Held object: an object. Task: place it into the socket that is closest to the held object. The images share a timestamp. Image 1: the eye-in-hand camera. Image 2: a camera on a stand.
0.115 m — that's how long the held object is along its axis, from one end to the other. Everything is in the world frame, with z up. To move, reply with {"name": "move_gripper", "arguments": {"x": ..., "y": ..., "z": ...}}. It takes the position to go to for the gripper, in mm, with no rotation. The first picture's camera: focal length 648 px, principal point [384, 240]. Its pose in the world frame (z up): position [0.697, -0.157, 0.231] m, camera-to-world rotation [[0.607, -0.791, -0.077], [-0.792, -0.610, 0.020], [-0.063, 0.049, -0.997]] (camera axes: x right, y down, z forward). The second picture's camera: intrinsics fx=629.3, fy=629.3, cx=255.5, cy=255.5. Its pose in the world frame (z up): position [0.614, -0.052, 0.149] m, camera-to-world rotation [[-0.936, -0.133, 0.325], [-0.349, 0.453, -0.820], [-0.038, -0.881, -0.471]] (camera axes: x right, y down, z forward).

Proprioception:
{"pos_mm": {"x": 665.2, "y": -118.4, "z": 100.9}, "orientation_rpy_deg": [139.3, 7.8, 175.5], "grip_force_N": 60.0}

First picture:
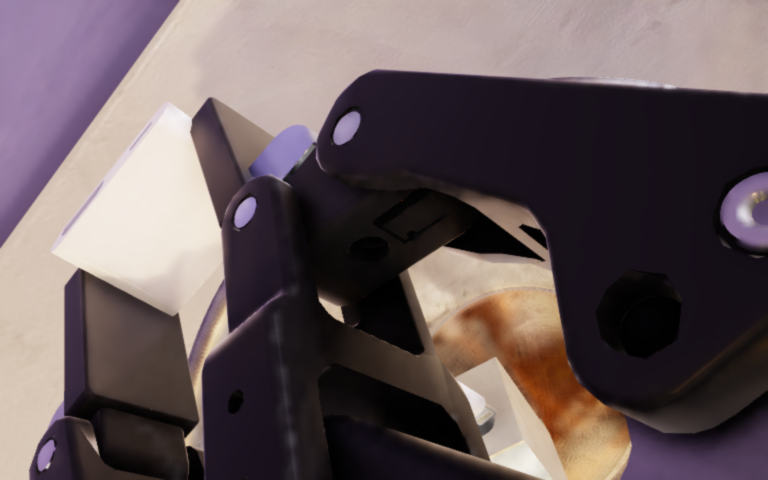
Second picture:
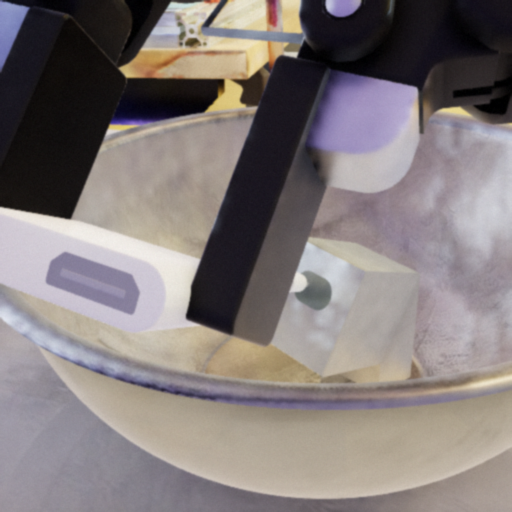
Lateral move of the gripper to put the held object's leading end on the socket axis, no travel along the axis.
{"name": "move_gripper", "arguments": {"x": 660.9, "y": -116.2, "z": 99.5}}
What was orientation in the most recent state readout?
[139.3, 7.8, 175.5]
